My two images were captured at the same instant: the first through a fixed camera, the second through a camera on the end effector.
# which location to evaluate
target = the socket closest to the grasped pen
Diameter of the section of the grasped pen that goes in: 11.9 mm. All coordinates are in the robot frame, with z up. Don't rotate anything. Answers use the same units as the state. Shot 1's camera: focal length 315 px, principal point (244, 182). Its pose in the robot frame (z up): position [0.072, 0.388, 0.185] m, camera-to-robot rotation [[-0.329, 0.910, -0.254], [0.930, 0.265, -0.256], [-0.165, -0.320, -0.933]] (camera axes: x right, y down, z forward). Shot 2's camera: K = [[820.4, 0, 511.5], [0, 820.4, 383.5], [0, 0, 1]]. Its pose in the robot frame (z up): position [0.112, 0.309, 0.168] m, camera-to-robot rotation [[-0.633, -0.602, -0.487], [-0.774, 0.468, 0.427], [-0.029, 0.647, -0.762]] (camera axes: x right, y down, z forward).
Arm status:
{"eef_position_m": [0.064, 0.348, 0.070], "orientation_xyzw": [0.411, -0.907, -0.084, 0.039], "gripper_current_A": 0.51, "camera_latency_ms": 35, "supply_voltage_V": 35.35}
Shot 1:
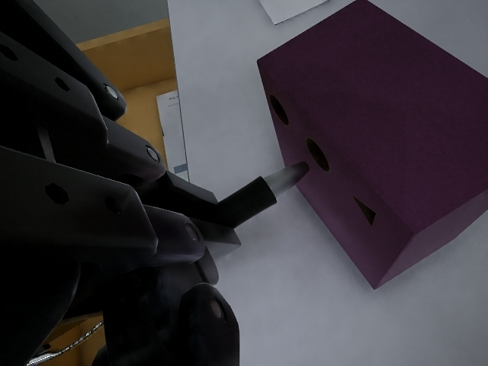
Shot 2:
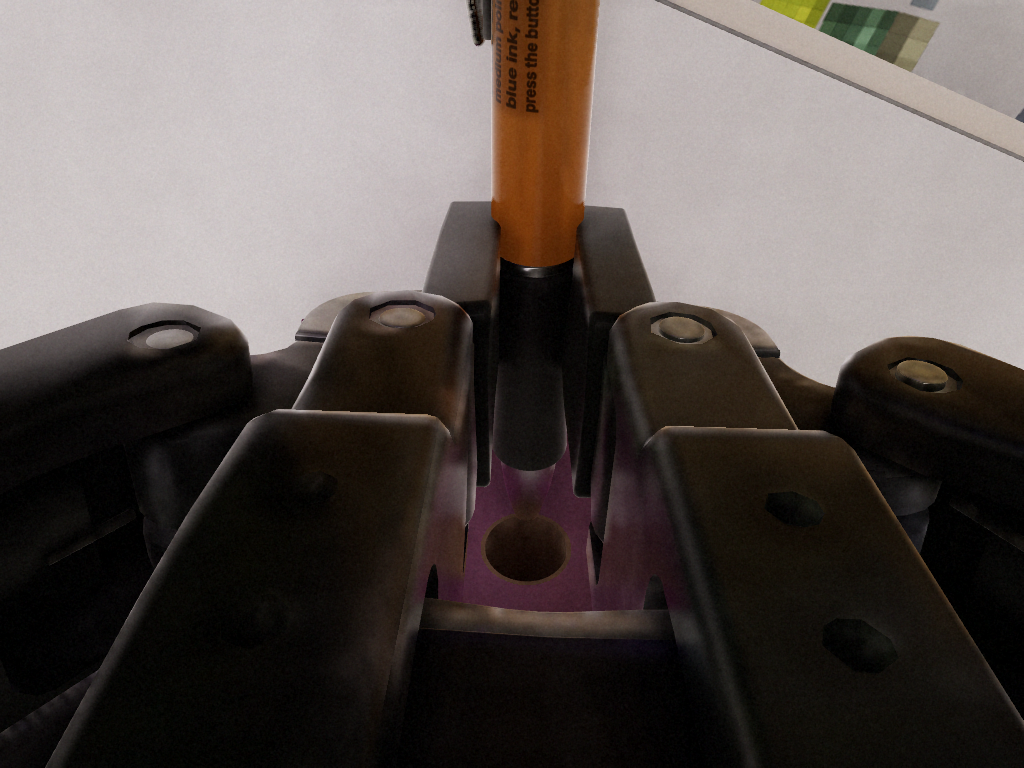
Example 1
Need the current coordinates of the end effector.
[0.064, 0.348, 0.070]

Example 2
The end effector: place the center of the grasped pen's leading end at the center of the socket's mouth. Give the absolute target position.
[0.061, 0.351, 0.074]

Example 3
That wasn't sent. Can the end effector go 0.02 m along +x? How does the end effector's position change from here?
[0.020, 0.000, 0.000]
